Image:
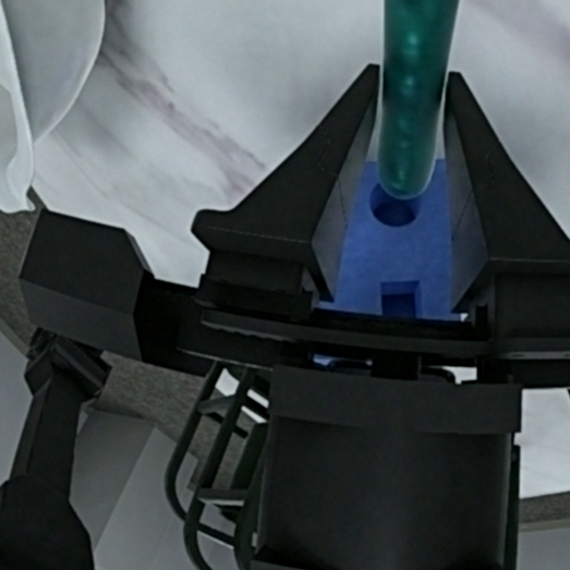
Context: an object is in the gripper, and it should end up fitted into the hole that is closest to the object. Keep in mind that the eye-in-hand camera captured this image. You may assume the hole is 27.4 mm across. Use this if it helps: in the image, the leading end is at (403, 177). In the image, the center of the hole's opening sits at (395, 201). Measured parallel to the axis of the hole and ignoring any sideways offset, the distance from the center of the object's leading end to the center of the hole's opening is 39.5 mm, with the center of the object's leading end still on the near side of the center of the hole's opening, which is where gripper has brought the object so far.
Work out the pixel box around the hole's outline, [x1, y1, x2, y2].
[369, 177, 421, 226]
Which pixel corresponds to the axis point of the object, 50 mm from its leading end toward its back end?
(409, 120)
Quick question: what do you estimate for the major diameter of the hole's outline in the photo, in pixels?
53 px
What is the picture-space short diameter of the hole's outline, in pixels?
48 px
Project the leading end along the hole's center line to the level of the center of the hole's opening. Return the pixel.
(399, 208)
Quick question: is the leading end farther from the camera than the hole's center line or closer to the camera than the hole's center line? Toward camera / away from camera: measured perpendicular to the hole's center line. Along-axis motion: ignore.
closer
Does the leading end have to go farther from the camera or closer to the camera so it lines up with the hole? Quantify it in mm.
farther, 3.3 mm
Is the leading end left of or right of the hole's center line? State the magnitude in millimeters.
right, 2.7 mm
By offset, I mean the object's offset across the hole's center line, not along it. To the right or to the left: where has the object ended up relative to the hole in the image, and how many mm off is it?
To the right, 2.7 mm
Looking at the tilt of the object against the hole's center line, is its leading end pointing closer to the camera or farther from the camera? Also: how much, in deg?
0°
